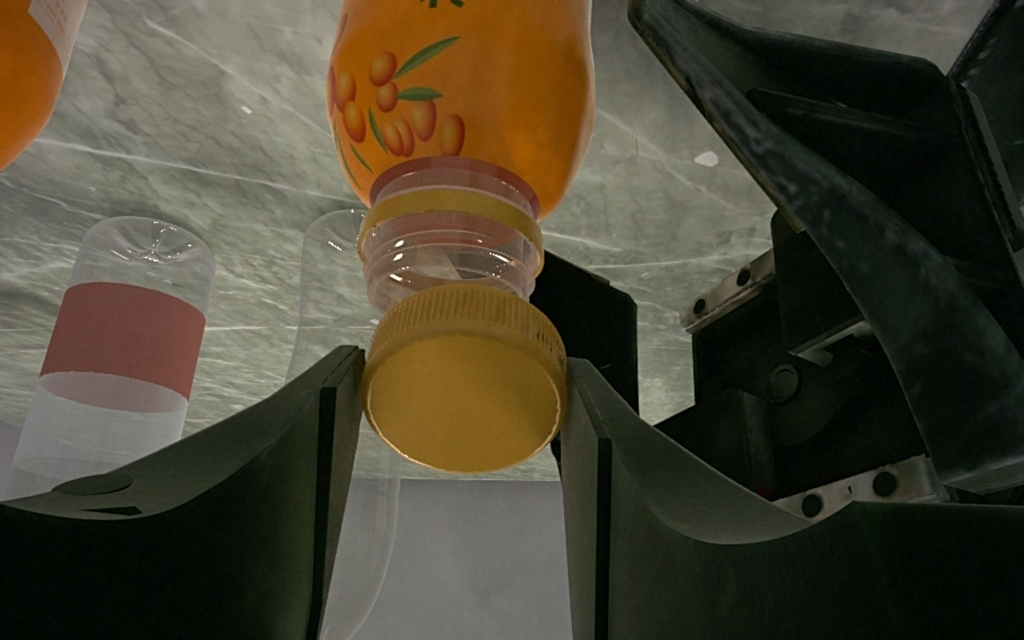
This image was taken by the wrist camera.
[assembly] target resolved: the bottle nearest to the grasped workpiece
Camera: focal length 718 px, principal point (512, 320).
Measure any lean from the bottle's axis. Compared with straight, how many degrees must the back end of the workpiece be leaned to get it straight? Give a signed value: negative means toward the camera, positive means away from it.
+29°

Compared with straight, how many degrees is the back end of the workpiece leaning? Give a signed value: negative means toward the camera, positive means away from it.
-29°

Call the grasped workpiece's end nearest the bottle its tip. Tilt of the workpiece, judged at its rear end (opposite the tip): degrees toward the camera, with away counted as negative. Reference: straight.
29°

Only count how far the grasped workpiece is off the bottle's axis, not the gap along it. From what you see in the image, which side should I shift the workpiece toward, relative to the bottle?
The left

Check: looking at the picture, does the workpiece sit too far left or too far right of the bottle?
Too far right

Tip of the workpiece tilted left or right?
Right

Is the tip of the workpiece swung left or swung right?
It's swung right.

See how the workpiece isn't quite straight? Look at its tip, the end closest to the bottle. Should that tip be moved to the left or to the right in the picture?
Left
